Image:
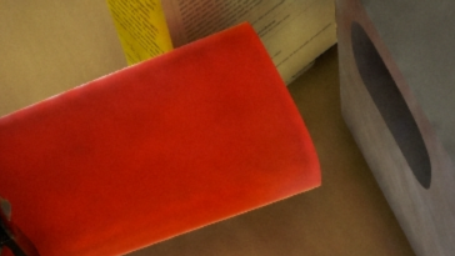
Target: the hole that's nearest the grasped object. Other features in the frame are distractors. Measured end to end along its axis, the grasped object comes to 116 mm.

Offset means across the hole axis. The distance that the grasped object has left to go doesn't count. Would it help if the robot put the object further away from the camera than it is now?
No
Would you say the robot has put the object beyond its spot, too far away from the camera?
Yes
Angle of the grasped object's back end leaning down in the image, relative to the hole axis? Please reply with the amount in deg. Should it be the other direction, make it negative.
0
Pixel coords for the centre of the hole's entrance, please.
[389, 102]
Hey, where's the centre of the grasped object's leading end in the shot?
[284, 101]
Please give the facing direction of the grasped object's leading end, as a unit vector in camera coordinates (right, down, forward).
[0.92, -0.37, 0.15]
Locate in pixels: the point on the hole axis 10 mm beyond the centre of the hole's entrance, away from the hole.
[348, 118]
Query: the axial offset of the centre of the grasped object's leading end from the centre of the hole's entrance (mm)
21.4 mm
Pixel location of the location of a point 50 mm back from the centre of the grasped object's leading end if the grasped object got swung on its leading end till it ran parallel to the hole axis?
[73, 182]
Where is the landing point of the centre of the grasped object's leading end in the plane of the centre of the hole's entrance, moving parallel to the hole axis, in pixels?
[370, 68]
